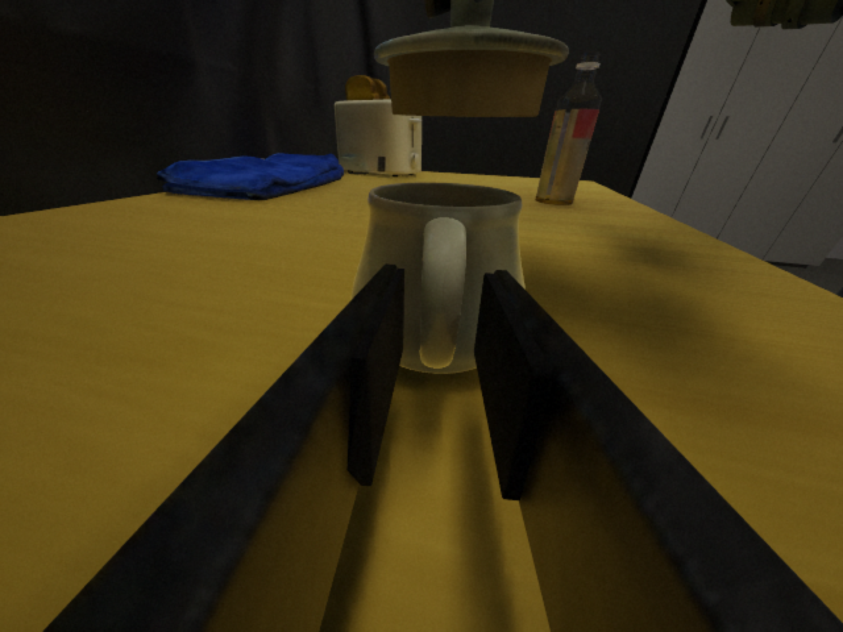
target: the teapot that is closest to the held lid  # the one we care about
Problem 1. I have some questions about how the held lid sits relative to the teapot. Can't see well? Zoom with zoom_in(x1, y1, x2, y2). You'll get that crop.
zoom_in(260, 0, 620, 360)
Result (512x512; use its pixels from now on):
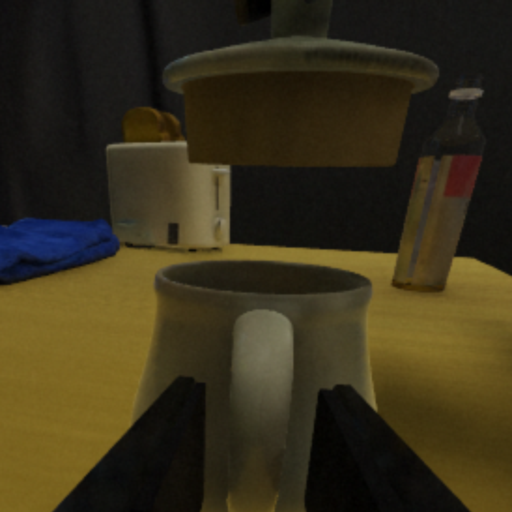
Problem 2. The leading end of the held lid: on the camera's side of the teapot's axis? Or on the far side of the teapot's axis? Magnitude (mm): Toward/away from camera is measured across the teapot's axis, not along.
Can't tell exactly from this view: probably between 10.0 mm to the camera's side and 5.0 mm to the far side. I'd look again from closer, or from another side.
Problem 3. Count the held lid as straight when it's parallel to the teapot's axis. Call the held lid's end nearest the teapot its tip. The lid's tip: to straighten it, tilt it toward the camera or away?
Toward, by 4.1°.
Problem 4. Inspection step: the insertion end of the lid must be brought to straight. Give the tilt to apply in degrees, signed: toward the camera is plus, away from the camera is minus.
4.1°
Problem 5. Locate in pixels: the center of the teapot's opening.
[262, 274]
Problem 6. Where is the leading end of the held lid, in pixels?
[289, 164]
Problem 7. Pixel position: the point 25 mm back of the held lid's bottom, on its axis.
[299, 28]
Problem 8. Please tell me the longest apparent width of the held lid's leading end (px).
206 px
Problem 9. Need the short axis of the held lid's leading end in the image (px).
3 px
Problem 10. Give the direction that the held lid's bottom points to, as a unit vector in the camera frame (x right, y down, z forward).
[-0.01, 0.81, 0.58]
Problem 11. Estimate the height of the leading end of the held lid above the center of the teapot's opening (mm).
26.5 mm
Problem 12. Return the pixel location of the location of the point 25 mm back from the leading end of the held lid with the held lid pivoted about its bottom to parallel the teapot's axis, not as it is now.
[300, 30]
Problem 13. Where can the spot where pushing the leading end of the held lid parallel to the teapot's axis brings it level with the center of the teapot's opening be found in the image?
[279, 274]
